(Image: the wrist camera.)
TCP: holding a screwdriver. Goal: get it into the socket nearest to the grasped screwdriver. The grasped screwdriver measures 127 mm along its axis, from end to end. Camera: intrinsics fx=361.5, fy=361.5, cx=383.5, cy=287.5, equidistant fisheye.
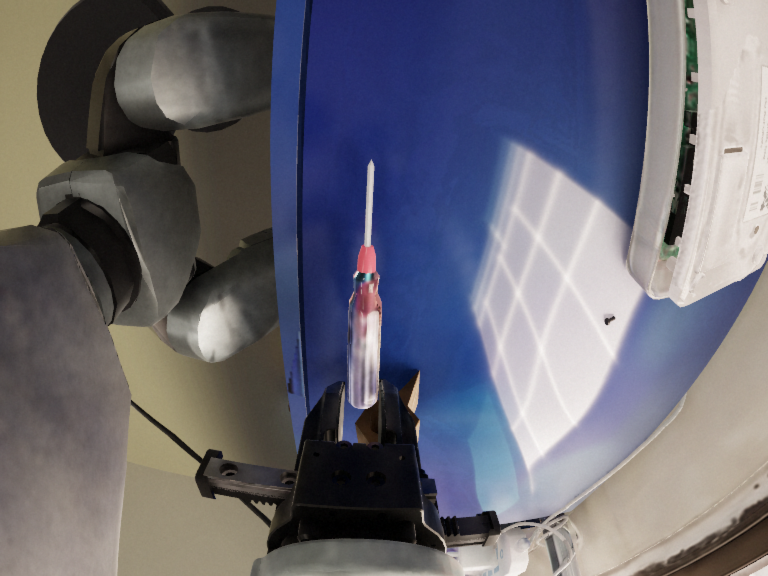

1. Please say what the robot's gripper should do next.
Tilt the screwdriver's tail end 5° to the left and 12° toward the viewer, pivoting on its leading end. Shift the screwdriver 13 mm to the right and 5 mm toward the viewer. Then push it straight in.

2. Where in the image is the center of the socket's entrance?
(387, 421)

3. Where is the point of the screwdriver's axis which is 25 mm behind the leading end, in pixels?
(363, 366)

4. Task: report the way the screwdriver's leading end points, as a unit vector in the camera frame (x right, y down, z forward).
[-0.05, 0.92, 0.39]

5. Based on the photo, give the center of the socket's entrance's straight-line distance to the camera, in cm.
21.1 cm

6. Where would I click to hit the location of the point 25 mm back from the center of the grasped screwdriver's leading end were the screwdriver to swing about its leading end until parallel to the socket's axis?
(358, 373)

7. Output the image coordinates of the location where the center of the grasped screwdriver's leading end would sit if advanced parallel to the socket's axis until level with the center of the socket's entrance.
(363, 416)

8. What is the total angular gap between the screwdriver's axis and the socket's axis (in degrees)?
13°

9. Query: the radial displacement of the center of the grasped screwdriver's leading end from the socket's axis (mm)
14 mm
